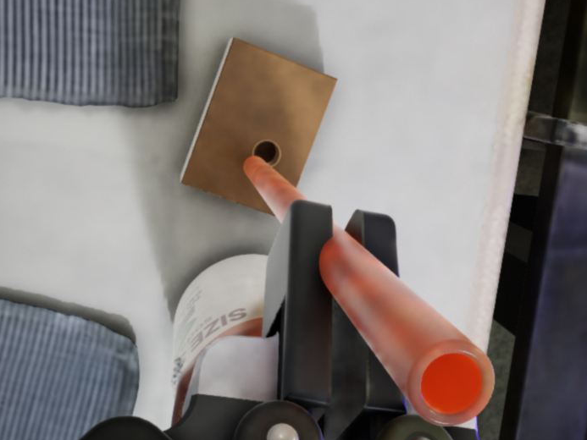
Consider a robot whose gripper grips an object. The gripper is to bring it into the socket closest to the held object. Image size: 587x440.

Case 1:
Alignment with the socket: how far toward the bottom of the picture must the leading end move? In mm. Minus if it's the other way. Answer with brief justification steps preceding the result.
Leading end at (254, 167), socket at (266, 153)
Gap along the axis ≈ 8.8 mm
Pushed straight in, it lands at (252, 164)
Its miss has a component of 10.2 px toward the bottom of the picture
Scale that way ≈ 2.53 px/mm
Offset = 10.2 / 2.53 = 4.0 mm
=> -4.0

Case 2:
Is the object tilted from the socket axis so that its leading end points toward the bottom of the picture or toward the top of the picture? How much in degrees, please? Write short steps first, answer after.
Leading end at (254, 167)
50 mm back along its center line: (267, 181)
If it were straight, that would be at (269, 185)
The difference has a component of 3.9 px toward the top of the picture
At about 3.1 px/mm, that's 3.9 / 3.1 = 1.3 mm
Its back end leans asin(1.3 / 50) = 1° that way, so its leading end points toward the bottom of the picture
=> 1° down

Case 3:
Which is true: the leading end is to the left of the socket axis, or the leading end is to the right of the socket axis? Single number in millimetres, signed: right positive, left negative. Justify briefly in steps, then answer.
Leading end at (254, 167), socket at (266, 153)
Gap along the axis ≈ 8.8 mm
Pushed straight in, it lands at (252, 164)
Its miss has a component of 14.5 px left
Scale that way ≈ 2.53 px/mm
Offset = 14.5 / 2.53 = 5.7 mm
=> -5.7

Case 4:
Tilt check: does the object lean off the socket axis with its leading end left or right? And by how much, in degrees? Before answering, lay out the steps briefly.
Leading end at (254, 167)
50 mm back along its center line: (267, 181)
If it were straight, that would be at (269, 185)
The difference has a component of 1.7 px left
At about 3.11 px/mm, that's 1.7 / 3.11 = 0.5 mm
Its back end leans asin(0.5 / 50) = 1° that way, so its leading end points right
=> 1° right
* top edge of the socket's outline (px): (266, 141)
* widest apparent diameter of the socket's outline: 26 px
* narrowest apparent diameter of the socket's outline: 25 px
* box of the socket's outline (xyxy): [253, 141, 279, 166]
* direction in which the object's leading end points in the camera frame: [-0.17, -0.17, 0.97]
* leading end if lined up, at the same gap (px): (269, 156)
